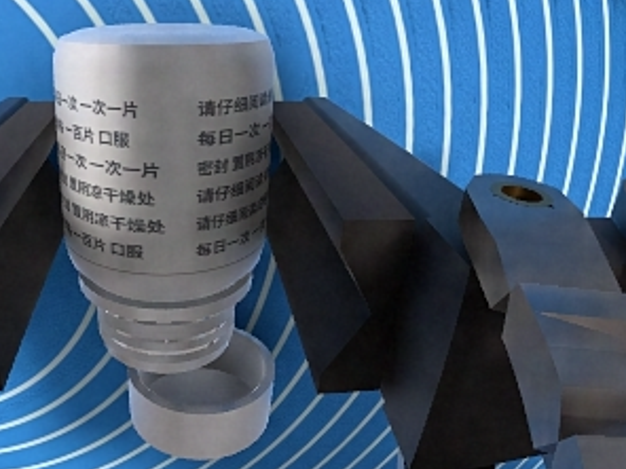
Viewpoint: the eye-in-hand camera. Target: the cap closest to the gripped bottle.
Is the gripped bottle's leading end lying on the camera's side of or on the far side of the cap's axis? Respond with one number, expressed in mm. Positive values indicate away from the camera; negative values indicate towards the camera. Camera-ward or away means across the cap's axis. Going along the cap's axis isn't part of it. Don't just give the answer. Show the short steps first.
Leading end at [166, 335], cap at [201, 362]
Gap along the axis ≈ 10.1 mm
Pushed straight in, it lands at [167, 374]
Its miss has a component of 12.0 px towards the camera
Scale that way ≈ 2.95 px/mm
Offset = 12.0 / 2.95 = 4.1 mm
So: -4.1
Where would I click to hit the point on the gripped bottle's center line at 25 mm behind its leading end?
[165, 220]
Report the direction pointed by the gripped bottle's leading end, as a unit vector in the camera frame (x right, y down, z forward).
[-0.01, 0.93, 0.38]
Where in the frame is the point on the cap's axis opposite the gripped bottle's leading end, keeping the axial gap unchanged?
[202, 324]
